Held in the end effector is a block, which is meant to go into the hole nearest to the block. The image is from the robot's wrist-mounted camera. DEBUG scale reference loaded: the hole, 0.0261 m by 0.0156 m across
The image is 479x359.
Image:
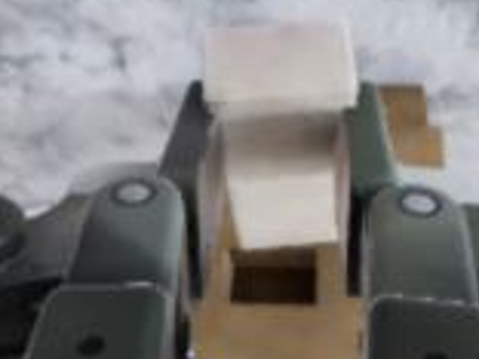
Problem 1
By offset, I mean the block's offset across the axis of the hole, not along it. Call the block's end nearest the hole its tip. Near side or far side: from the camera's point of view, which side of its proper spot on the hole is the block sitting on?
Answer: Far side
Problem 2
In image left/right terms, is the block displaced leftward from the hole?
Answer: No
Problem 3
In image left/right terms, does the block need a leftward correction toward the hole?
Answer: Yes
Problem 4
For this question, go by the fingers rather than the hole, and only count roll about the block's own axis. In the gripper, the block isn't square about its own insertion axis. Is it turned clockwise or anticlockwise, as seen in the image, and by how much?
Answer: anticlockwise, 7°
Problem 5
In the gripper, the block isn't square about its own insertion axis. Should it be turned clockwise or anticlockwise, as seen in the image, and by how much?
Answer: clockwise, 7°
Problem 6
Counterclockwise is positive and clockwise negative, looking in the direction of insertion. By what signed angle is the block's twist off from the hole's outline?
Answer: +8°
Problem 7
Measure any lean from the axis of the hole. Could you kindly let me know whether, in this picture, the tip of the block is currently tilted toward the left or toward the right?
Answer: The tip is tilted toward the left.
